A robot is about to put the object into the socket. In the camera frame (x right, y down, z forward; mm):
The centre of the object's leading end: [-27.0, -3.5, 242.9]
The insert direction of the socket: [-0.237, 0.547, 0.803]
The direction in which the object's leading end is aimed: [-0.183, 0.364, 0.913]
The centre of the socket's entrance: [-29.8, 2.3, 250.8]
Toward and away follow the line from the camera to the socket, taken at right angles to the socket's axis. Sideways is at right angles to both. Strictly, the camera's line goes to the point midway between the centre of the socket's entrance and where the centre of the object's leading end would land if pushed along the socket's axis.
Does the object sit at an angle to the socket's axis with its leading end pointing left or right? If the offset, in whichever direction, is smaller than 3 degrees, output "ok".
ok

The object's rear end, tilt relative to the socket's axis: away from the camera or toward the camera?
toward

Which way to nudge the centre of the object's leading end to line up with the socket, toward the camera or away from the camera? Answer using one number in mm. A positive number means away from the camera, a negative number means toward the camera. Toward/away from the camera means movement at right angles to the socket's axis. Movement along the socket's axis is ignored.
-0.4
